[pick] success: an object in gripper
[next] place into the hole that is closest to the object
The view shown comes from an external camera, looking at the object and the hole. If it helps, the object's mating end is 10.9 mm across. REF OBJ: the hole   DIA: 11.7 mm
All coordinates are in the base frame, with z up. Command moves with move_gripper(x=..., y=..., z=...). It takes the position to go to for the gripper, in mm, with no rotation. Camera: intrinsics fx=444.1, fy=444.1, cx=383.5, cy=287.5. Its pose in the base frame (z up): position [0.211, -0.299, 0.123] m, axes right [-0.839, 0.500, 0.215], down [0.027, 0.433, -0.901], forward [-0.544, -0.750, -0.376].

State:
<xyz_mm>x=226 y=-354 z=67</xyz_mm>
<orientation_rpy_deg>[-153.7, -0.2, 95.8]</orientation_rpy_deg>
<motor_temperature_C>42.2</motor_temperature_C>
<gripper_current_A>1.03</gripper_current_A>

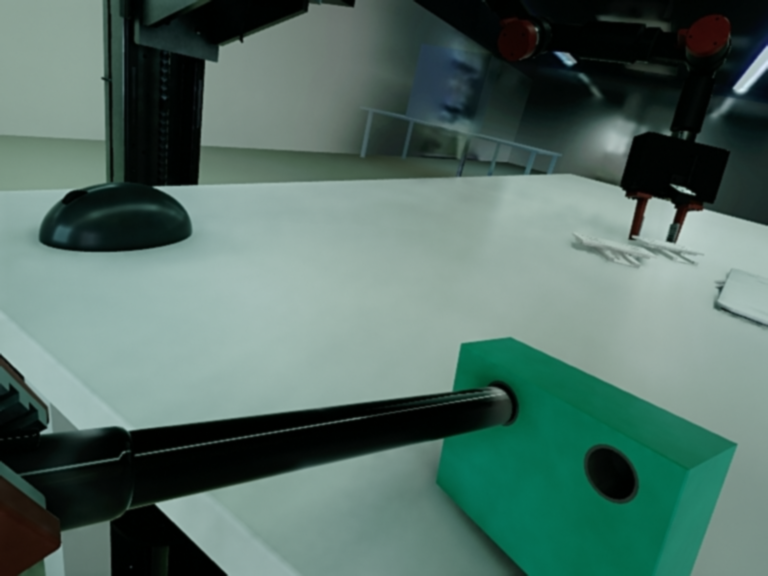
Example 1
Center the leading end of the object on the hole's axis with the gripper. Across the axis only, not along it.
move_gripper(x=226, y=-358, z=64)
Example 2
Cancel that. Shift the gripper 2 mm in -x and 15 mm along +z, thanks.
move_gripper(x=224, y=-354, z=82)
